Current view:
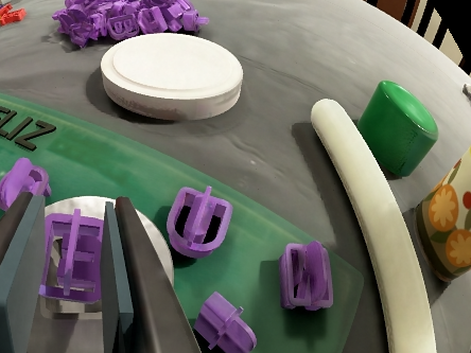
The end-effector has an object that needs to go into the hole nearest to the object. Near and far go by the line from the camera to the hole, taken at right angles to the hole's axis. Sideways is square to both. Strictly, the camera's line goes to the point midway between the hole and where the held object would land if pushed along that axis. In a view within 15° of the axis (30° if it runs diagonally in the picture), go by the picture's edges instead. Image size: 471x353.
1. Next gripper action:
Tilt the object's tail end 10° to the left and 9° further from the camera, pivoting on its lower end. Turn it 5° anticlockwise, as seen from its tail end. Then guide it straight in.

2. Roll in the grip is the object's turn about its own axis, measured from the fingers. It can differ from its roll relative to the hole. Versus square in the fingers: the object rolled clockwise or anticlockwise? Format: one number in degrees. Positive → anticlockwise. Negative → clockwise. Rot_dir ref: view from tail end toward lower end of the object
-4
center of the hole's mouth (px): [77, 273]
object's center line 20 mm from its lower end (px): [72, 243]
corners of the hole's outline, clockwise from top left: [49, 239], [109, 235], [110, 312], [43, 312]
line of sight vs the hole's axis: 24°
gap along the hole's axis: 8.0 mm
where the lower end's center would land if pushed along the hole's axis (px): [77, 275]
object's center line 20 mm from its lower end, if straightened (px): [55, 240]
